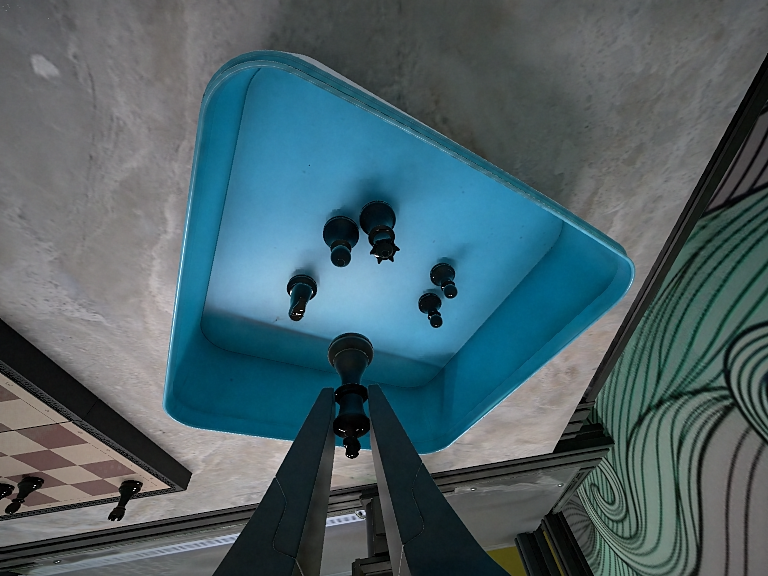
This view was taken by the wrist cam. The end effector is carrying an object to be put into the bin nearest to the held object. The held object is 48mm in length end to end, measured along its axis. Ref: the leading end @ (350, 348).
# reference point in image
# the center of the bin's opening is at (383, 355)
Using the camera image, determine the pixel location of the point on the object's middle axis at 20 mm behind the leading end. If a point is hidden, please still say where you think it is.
(351, 384)

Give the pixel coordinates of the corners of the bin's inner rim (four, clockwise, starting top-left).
(215, 21), (655, 271), (435, 457), (161, 425)

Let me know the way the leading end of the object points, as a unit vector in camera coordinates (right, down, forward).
[-0.10, -0.53, 0.84]

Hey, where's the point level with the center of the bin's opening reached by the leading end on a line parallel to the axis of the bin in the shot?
(350, 342)

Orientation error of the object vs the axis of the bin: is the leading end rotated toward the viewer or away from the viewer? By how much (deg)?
5° away

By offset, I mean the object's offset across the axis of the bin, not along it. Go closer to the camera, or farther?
Farther.

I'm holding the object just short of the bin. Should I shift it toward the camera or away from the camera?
I should shift it away from the camera.

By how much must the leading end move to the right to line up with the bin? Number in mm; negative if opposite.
15.0

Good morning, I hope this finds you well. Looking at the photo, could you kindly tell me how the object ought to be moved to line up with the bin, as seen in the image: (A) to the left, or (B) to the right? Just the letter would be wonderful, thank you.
B

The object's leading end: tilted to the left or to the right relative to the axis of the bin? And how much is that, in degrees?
0°
